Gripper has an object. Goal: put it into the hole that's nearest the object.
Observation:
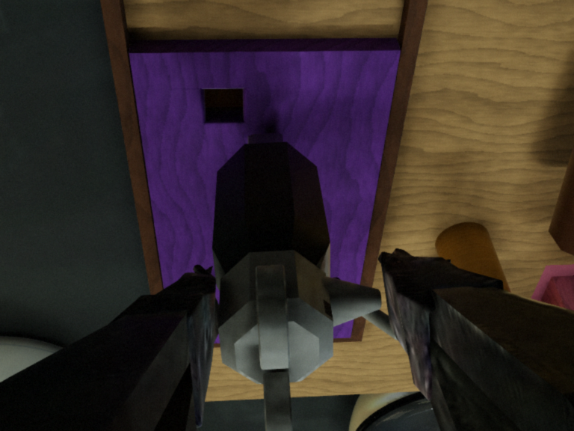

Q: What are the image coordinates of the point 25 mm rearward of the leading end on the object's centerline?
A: x=268, y=188
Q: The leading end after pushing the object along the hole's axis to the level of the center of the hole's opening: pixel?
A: x=264, y=136
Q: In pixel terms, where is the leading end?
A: x=265, y=144
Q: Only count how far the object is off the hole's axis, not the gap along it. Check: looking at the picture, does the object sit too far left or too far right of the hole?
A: Too far right
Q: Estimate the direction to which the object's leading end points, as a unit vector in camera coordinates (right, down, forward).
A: [-0.05, -0.55, 0.83]
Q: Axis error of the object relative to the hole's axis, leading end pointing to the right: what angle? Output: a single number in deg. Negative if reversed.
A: +1
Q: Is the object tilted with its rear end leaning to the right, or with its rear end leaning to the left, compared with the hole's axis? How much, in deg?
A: 1 deg left
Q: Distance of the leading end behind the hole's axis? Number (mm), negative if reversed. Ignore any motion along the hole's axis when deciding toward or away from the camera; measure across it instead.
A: +12
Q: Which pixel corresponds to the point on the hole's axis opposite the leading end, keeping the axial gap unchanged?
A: x=223, y=114
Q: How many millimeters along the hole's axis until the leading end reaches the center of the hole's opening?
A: 3 mm
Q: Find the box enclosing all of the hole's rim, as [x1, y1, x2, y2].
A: [201, 89, 244, 123]
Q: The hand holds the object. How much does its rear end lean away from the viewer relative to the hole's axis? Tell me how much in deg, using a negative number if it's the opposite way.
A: -12
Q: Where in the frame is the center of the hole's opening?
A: x=223, y=106
